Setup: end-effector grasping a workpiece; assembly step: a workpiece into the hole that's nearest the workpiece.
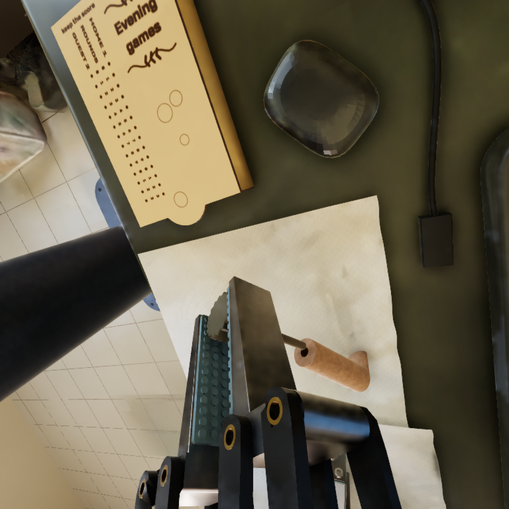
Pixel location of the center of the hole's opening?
(304, 352)
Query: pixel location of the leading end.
(303, 346)
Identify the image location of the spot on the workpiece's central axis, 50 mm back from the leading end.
(234, 319)
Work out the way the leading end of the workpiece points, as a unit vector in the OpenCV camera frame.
[0.81, 0.42, 0.41]
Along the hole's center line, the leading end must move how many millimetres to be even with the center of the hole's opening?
4 mm
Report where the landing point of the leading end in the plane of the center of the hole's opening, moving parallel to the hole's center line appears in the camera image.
(308, 348)
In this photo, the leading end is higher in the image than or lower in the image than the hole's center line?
Higher
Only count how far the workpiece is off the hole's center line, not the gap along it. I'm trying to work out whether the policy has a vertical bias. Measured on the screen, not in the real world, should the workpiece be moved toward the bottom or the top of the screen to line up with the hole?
Bottom
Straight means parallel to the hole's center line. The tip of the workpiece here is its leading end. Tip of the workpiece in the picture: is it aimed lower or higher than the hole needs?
higher
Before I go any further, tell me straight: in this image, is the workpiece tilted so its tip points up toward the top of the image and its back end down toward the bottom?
Yes
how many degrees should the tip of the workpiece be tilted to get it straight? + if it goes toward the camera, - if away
-2.2°
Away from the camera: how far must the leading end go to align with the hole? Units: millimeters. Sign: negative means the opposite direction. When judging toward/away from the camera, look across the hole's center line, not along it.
+2
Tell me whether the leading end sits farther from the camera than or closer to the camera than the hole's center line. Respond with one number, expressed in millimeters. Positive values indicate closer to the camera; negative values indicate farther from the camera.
+2
